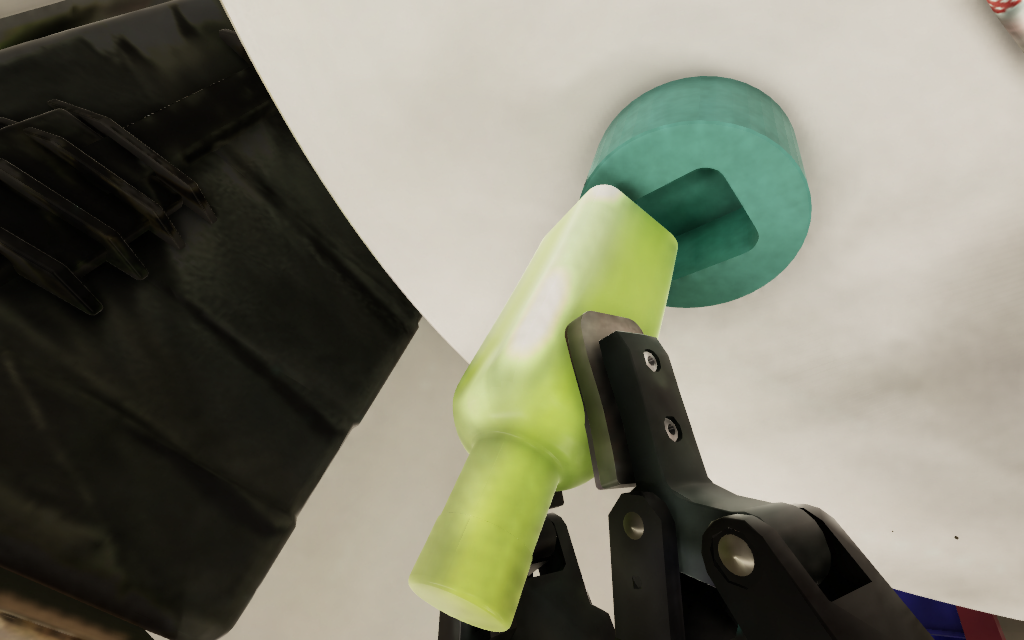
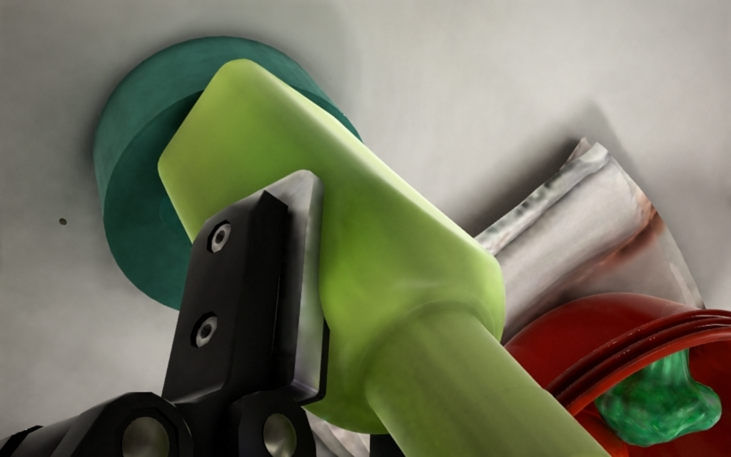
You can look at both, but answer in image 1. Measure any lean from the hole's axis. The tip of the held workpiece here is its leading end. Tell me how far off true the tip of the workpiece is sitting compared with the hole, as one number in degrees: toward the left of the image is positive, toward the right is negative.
-3.5°

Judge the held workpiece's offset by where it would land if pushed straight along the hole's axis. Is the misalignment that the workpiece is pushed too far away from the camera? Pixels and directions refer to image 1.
Yes

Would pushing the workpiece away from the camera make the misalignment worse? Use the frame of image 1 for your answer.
Yes

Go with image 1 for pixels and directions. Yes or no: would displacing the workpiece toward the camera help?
Yes

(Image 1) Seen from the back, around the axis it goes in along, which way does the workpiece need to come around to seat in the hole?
Clockwise

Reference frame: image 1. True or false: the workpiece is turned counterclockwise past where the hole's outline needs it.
True

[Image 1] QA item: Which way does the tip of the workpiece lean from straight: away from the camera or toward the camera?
The tip leans 2.2° away from the camera.

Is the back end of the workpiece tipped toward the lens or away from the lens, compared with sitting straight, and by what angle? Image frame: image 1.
Toward the lens, 2.2°

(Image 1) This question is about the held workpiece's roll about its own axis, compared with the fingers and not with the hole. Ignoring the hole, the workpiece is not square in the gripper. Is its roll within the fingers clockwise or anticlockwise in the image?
Anticlockwise

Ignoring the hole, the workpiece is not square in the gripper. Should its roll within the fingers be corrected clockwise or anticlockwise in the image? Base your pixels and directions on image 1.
Clockwise

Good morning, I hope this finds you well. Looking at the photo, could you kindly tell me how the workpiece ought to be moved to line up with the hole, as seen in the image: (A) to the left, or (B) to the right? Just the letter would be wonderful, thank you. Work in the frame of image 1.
B
